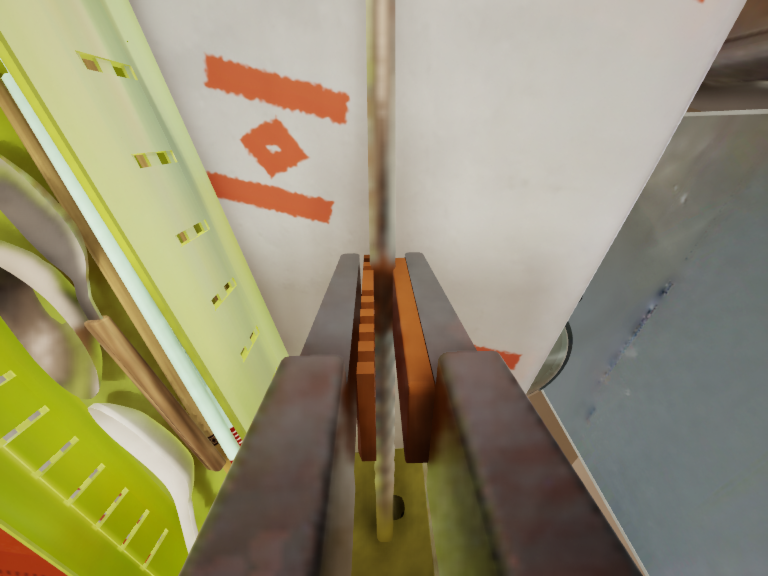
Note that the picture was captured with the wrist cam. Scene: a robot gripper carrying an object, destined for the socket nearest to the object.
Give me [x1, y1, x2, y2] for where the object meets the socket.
[310, 426, 460, 576]
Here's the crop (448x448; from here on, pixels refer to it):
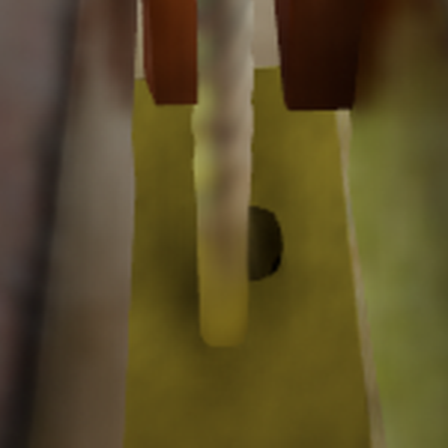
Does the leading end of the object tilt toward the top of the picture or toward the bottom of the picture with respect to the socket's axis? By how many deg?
Down, 23 degrees
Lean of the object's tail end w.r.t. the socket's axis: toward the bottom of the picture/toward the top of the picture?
Up
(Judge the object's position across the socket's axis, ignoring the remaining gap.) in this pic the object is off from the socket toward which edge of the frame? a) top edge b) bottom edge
b
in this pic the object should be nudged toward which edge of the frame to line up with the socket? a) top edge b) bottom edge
a
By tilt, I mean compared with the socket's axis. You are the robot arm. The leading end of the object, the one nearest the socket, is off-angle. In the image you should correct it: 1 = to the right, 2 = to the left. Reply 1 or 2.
1
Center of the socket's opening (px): [252, 243]
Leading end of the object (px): [223, 323]
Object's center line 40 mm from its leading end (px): [222, 72]
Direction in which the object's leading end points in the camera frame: [0.00, 0.91, 0.42]
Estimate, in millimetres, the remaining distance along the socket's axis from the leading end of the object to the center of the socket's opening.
Hard to tell from nearly end-on: probably 0 to 7 mm. A look from the side would help.
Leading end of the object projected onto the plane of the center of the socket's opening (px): [229, 326]
